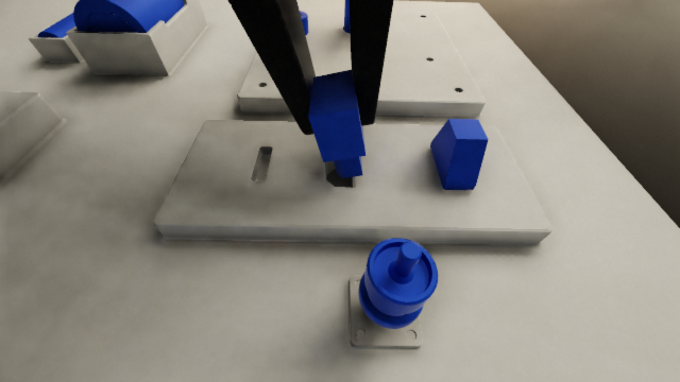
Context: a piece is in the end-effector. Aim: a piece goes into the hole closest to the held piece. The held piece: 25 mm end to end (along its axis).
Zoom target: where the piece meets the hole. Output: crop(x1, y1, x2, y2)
crop(300, 50, 450, 200)
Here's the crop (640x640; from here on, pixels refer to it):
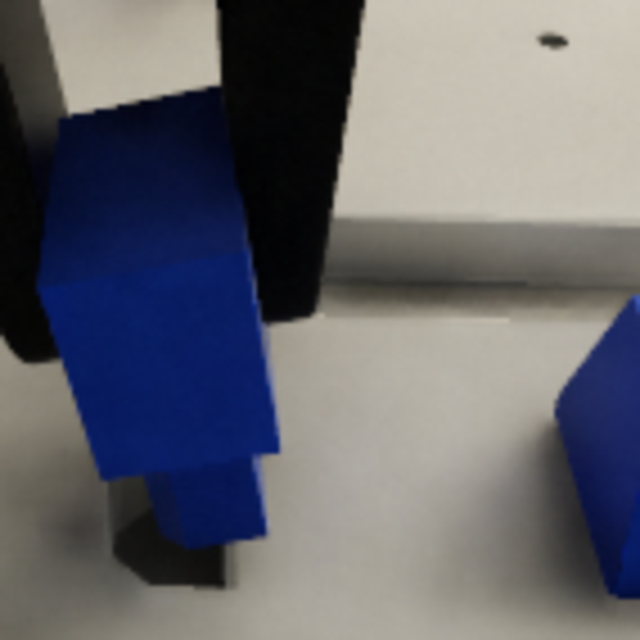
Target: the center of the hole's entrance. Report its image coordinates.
(172,497)
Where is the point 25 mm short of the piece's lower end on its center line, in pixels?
(142,181)
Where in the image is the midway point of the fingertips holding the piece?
(192,334)
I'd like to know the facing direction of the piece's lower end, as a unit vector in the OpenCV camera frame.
[0.20, 0.65, 0.73]
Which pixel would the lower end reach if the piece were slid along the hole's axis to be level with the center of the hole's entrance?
(209,493)
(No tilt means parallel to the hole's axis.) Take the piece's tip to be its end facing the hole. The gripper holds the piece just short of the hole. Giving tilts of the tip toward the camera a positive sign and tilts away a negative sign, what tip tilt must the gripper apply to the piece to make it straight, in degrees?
-1.7°
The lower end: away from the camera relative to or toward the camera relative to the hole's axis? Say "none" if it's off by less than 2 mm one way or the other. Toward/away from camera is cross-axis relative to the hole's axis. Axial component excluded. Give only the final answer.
none
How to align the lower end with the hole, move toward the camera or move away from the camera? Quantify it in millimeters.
toward, 0.6 mm
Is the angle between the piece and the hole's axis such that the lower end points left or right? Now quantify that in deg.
right, 12.9°
